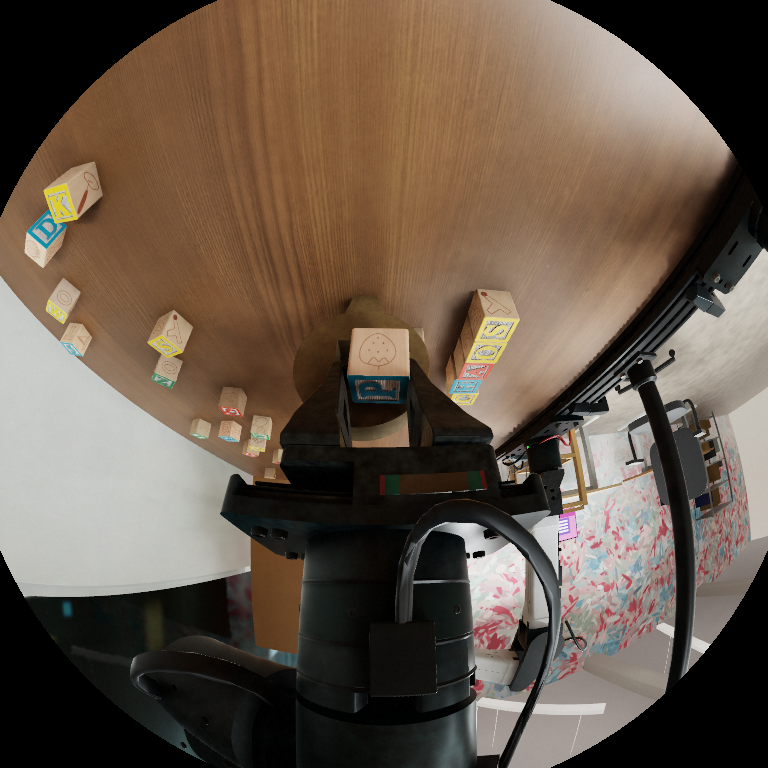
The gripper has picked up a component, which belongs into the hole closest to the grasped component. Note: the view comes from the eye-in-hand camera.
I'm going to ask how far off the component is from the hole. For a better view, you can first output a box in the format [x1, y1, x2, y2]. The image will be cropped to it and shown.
[280, 260, 480, 460]
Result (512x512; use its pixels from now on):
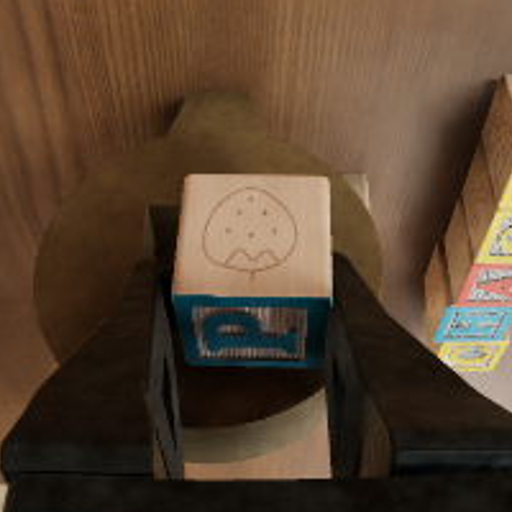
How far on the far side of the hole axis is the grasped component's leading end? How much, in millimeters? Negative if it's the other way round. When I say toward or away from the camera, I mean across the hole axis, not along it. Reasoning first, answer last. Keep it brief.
Leading end at (256,308), hole at (206,259)
Gap along the axis ≈ 7.5 mm
Pushed straight in, it lands at (257,324)
Its miss has a component of 69.7 px towards the camera
Scale that way ≈ 3.51 px/mm
Offset = 69.7 / 3.51 = 19.9 mm
Final answer: -19.9
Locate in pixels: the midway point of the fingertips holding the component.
(255,270)
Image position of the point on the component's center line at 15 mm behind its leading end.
(255,272)
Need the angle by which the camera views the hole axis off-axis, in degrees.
34 degrees
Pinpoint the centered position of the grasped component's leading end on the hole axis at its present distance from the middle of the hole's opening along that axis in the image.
(203,242)
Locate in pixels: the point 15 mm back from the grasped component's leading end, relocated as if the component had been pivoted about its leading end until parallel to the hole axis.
(255,273)
